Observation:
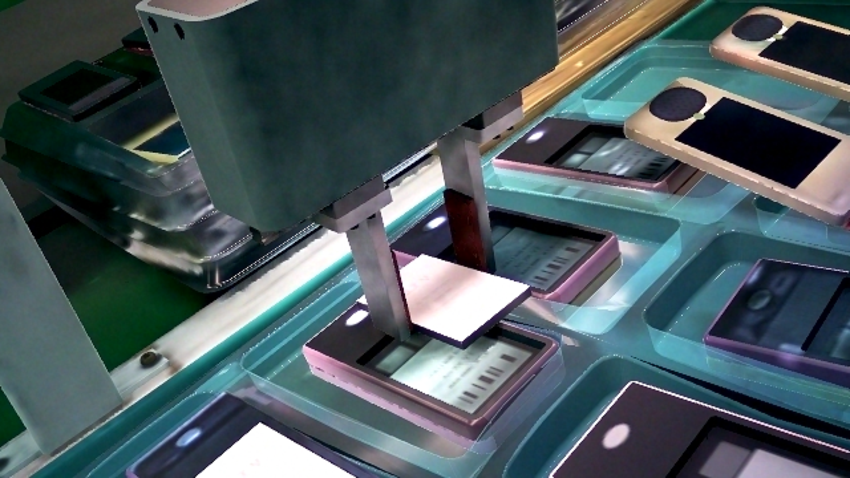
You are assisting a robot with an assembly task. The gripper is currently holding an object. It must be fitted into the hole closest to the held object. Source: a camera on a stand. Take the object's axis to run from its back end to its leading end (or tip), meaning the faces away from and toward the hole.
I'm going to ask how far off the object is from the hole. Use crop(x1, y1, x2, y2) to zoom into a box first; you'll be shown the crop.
crop(300, 188, 590, 478)
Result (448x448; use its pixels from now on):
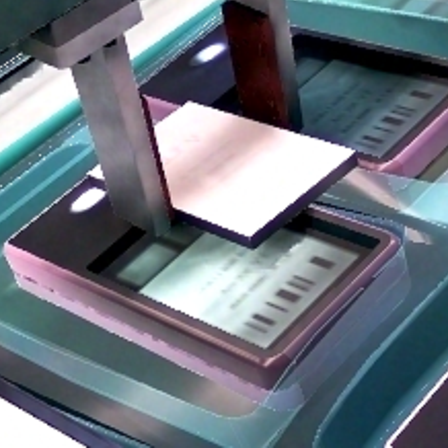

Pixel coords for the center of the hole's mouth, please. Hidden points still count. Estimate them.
[227, 254]

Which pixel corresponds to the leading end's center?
[220, 176]

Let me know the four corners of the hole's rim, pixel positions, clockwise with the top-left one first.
[82, 268], [193, 174], [384, 240], [270, 353]

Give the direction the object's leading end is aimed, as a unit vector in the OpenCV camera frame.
[0.26, 0.85, 0.45]

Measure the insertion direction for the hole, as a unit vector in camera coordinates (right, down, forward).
[0.29, 0.82, 0.49]

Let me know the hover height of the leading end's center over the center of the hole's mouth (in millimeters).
2 mm

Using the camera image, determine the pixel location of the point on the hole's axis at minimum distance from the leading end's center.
[225, 248]

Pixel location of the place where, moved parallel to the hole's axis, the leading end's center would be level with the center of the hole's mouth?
[222, 182]

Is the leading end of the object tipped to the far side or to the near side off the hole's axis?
Near side

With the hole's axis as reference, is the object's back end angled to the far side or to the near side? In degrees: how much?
Far side, 2 degrees

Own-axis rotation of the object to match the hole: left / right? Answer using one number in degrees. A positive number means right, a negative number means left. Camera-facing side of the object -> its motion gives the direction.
1

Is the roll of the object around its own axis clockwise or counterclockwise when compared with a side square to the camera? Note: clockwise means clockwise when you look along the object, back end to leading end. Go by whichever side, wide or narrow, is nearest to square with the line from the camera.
Counterclockwise

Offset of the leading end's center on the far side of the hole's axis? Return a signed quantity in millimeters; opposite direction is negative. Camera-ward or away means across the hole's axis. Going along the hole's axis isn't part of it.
32

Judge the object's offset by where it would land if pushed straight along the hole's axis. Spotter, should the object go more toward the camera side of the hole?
Yes
